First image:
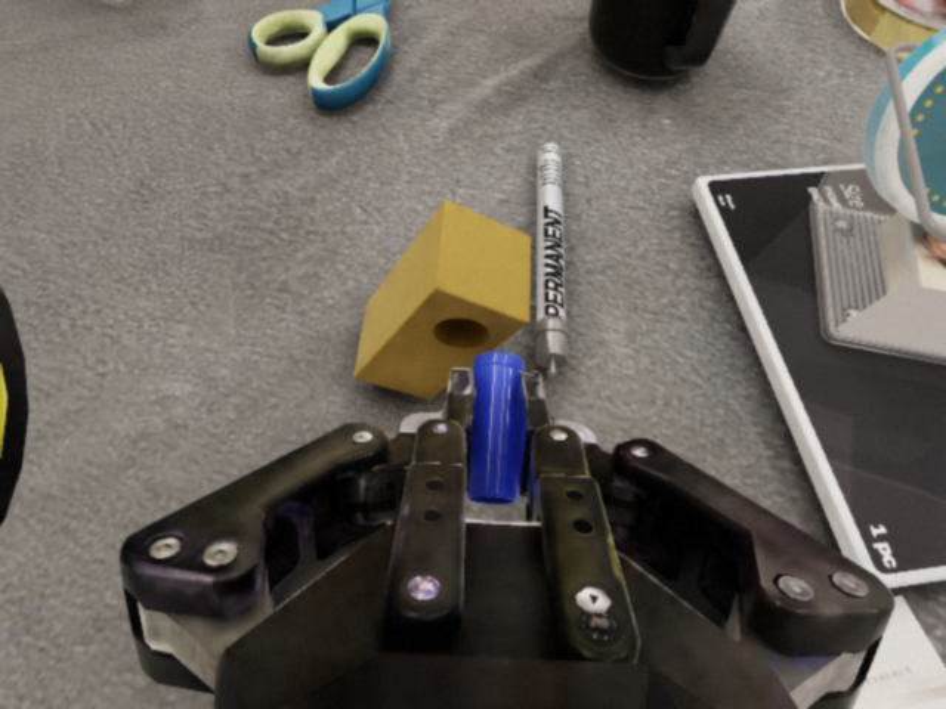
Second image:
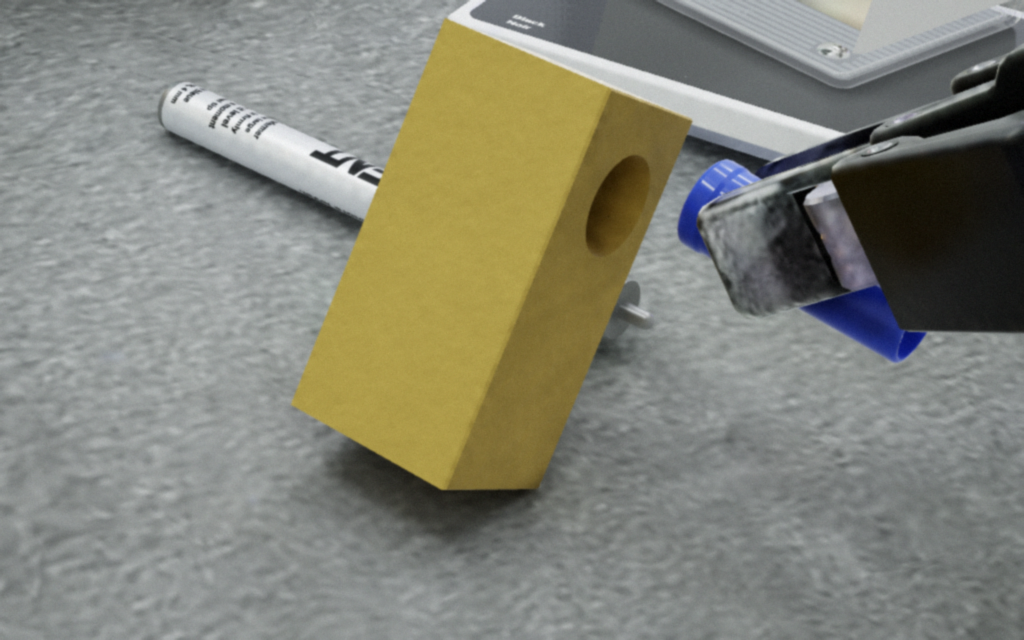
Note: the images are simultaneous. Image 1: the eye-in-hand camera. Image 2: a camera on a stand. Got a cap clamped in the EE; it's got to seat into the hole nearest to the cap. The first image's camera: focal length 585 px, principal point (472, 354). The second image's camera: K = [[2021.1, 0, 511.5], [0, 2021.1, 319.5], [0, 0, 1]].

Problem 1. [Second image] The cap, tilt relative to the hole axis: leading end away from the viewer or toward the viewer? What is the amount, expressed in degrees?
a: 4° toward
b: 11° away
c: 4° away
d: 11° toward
a
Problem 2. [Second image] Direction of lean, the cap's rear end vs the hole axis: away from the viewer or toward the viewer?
away
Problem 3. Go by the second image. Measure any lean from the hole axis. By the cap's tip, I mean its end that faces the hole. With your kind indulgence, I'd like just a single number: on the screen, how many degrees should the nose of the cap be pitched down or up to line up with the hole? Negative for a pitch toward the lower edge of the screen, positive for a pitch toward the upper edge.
-5°
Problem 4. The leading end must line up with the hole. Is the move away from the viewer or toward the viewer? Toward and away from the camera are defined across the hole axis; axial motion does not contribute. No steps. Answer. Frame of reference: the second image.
toward
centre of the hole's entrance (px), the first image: (461, 333)
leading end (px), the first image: (498, 360)
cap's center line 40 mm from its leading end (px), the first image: (492, 482)
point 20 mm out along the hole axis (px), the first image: (457, 386)
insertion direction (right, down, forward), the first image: [0.06, -0.87, 0.49]
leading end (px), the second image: (703, 200)
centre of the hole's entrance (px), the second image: (618, 206)
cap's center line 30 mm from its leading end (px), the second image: (844, 281)
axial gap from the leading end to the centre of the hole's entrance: 9.6 mm
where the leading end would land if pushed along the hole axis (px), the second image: (659, 180)
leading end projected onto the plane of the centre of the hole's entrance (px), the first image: (499, 335)
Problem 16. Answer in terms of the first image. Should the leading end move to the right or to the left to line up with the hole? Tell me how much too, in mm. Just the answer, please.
left, 13.0 mm
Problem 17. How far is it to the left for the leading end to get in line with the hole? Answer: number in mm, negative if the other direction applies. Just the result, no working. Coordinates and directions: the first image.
13.0
